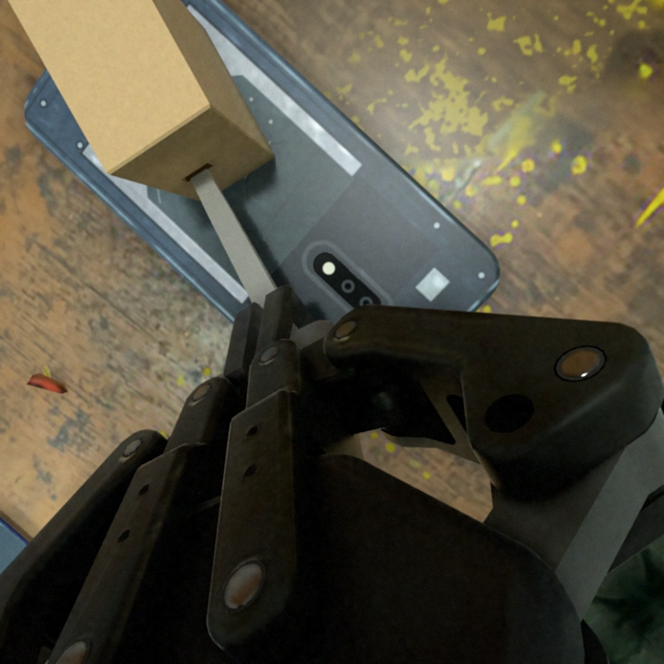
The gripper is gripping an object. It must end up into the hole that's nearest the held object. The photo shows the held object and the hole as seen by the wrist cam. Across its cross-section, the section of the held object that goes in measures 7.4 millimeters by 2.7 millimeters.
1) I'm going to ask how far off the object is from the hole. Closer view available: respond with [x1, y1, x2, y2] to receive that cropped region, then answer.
[140, 140, 280, 280]
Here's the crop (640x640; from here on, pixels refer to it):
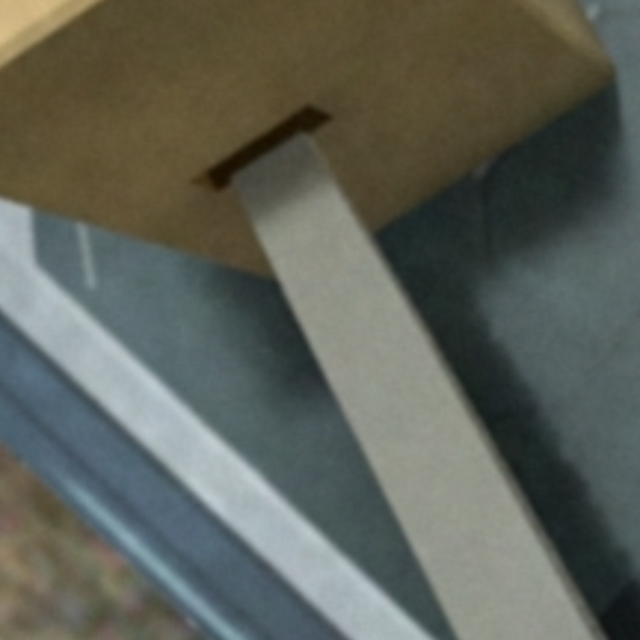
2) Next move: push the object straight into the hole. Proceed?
No. Swing the object's tail end 5° further from the camera, pivoting on its leading end. Then guide it straight in.
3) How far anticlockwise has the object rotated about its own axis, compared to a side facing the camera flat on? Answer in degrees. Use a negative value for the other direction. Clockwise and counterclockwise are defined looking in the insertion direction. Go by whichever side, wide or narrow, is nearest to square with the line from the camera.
14
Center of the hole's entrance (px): [261, 149]
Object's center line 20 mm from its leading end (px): [417, 426]
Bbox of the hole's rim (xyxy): [187, 104, 335, 193]
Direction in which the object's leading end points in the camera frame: [-0.48, -0.88, 0.05]
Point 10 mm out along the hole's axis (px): [338, 286]
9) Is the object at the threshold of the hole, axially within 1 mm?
Yes
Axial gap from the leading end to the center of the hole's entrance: 1 mm
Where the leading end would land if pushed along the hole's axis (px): [266, 149]
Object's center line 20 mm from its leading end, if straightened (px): [424, 430]
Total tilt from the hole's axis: 5°
